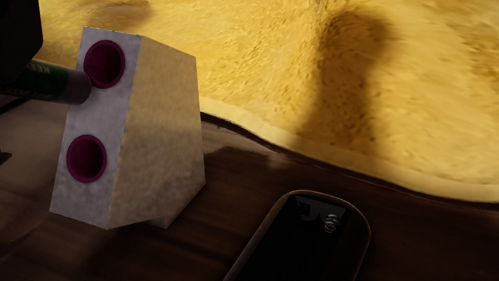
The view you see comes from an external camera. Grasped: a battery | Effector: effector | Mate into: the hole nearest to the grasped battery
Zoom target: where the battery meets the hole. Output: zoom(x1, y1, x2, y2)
zoom(0, 20, 170, 190)
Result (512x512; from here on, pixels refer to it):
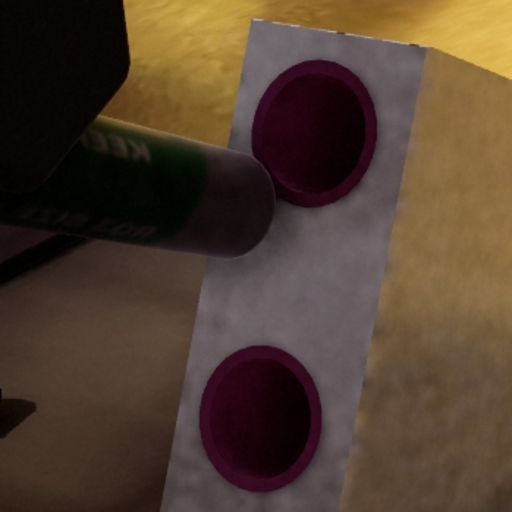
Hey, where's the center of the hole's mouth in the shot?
(313, 133)
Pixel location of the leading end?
(234, 206)
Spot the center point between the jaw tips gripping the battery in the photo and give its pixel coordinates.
(13, 121)
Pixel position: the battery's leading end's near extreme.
(278, 216)
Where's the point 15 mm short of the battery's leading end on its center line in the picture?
(122, 182)
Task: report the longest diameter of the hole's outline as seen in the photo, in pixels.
123
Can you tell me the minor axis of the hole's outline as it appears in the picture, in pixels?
102
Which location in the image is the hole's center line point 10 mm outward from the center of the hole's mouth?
(247, 115)
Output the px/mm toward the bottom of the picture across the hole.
10.3
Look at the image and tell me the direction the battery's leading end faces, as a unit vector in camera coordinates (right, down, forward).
[0.33, 0.04, 0.94]
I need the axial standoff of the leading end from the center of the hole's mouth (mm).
5
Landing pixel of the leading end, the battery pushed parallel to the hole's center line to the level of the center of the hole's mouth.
(268, 212)
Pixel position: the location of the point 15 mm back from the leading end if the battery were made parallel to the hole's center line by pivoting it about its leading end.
(121, 185)
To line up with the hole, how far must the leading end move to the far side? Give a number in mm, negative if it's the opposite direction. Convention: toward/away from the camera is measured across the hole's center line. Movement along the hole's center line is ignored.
-3
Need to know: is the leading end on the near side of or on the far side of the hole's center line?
Far side
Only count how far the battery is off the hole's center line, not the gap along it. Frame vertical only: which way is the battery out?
Toward the bottom
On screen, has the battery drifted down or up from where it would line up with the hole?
Down
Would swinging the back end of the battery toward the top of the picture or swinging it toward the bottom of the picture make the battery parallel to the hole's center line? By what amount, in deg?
1° down
